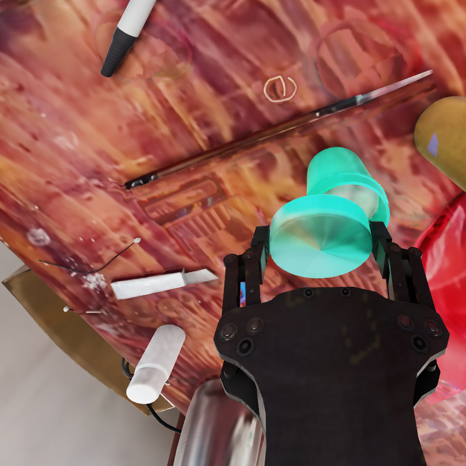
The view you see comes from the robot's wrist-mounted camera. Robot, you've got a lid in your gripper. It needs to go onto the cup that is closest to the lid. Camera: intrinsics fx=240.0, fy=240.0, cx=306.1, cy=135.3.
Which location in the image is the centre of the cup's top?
(348, 218)
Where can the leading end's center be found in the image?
(319, 229)
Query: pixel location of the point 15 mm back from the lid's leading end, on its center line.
(321, 250)
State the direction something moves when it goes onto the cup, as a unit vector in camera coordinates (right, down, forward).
[-0.02, -0.31, 0.95]
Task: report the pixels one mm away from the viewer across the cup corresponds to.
1.2
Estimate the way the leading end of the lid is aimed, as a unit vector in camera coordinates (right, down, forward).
[-0.02, -0.52, 0.85]
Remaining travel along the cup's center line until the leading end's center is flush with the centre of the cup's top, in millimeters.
9 mm
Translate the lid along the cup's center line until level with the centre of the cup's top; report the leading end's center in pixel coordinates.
(318, 220)
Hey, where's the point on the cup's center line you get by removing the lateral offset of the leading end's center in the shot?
(350, 227)
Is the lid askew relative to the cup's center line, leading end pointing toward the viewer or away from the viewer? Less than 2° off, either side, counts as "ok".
Toward
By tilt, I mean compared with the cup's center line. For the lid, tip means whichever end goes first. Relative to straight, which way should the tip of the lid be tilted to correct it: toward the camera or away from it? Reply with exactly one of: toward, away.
away
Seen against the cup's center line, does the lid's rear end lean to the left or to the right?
Left
